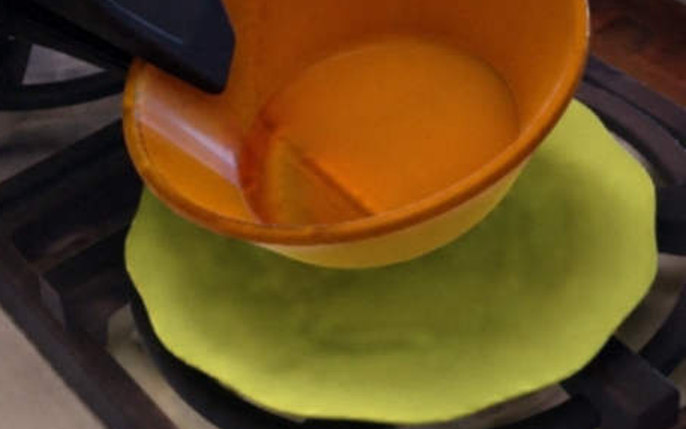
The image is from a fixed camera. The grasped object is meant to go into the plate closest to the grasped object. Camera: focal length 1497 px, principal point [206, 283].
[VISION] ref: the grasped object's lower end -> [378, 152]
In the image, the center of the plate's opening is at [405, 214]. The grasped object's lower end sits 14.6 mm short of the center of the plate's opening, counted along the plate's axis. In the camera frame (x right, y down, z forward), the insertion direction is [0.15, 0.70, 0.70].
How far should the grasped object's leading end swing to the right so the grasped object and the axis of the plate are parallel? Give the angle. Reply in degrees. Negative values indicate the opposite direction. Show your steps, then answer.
Leading end at [378, 152]
20 mm back along its center line: [353, 74]
If it were straight, that would be at [369, 62]
The difference has a component of 17.6 px to the left
At about 5.93 px/mm, that's 17.6 / 5.93 = 3.0 mm
Its top leans asin(3.0 / 20) = 9° that way, so its leading end points to the right
Final answer: -9
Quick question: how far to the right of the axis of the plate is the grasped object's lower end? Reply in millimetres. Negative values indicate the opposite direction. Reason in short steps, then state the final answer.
Leading end at [378, 152], plate at [405, 214]
Gap along the axis ≈ 14.6 mm
Pushed straight in, it lands at [383, 212]
Its miss has a component of 21.6 px to the left
Scale that way ≈ 5.43 px/mm
Offset = 21.6 / 5.43 = 4.0 mm
Final answer: -4.0
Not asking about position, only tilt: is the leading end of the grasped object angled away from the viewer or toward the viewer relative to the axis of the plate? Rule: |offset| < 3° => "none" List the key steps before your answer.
Leading end at [378, 152]
20 mm back along its center line: [353, 74]
If it were straight, that would be at [369, 62]
The difference has a component of 7.6 px toward the viewer
At about 3.58 px/mm, that's 7.6 / 3.58 = 2.1 mm
Its top leans asin(2.1 / 20) = 6° that way, so its leading end points away from the viewer
Final answer: away
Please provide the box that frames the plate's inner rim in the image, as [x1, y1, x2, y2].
[193, 80, 627, 374]
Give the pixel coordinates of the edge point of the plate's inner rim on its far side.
[393, 81]
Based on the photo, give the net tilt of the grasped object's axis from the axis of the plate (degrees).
11°
